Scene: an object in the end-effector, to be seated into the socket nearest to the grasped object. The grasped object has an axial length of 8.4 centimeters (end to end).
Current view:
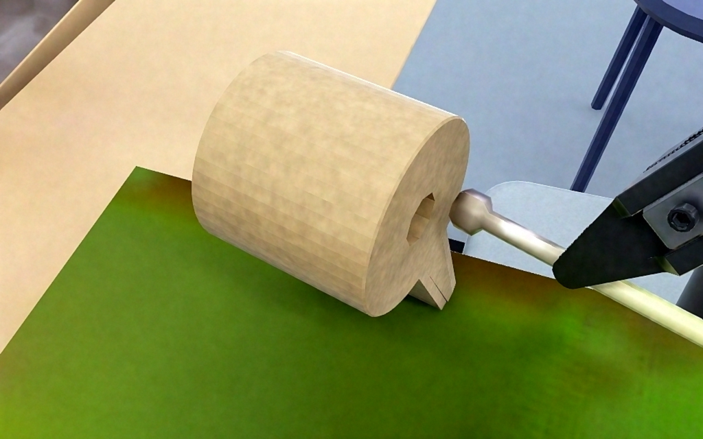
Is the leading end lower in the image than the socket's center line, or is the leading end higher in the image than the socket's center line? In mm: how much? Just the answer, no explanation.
Higher, 7 mm
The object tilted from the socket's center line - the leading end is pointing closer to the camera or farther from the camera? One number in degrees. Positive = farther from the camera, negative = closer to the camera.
5.3
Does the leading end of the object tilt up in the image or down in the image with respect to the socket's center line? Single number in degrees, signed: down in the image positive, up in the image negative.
-4.4
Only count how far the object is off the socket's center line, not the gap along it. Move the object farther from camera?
No
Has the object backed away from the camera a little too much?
Yes
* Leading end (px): (458, 204)
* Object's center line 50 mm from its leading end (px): (638, 299)
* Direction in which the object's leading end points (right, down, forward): [-0.77, -0.45, 0.44]
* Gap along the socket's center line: 6 mm
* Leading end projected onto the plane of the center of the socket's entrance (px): (439, 196)
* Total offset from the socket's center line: 10 mm
